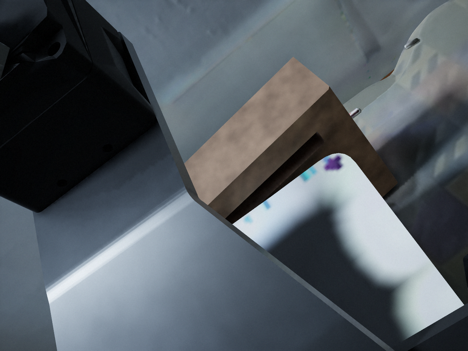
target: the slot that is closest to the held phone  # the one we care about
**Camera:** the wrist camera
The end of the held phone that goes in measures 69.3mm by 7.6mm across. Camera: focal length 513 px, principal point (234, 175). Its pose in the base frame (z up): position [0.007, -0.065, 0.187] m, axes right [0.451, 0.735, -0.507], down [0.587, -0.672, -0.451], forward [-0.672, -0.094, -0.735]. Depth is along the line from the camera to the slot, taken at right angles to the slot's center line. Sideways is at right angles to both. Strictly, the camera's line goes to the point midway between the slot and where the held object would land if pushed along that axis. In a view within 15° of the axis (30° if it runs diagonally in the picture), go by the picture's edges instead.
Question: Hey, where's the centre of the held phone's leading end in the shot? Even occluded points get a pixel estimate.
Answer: (276, 198)
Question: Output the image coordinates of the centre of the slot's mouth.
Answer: (258, 196)
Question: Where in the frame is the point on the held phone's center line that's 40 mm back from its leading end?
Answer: (317, 275)
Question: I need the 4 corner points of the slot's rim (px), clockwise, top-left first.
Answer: (191, 250), (317, 131), (325, 141), (204, 256)
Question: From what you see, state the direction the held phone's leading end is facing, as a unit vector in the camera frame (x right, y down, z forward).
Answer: [-0.31, -0.66, 0.68]
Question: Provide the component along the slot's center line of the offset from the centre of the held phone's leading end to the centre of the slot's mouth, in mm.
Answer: 4 mm
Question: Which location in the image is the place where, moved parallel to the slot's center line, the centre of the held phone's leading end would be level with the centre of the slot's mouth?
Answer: (271, 193)
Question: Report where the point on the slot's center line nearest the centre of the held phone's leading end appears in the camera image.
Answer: (262, 201)
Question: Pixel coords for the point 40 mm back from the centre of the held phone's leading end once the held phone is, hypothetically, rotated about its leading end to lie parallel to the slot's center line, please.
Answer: (332, 267)
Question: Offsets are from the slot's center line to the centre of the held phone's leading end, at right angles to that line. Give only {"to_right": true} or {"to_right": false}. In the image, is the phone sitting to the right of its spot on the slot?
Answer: {"to_right": true}
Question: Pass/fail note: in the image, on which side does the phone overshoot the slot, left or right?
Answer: Right
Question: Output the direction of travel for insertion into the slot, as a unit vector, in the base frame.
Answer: [-1.00, 0.00, 0.00]
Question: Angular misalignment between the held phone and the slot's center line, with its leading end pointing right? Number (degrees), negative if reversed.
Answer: +9
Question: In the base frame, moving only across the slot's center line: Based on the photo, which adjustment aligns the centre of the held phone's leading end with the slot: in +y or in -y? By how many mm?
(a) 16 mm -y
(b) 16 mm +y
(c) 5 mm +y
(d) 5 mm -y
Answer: d
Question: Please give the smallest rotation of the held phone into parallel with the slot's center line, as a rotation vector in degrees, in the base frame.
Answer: [0, 3, 8]
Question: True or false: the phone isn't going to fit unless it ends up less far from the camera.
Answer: True
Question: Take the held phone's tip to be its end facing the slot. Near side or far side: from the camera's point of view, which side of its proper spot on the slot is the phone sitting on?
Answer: Far side
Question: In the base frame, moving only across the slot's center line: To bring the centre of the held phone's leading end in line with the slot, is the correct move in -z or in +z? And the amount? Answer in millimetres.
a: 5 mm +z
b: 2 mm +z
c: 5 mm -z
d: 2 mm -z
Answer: a
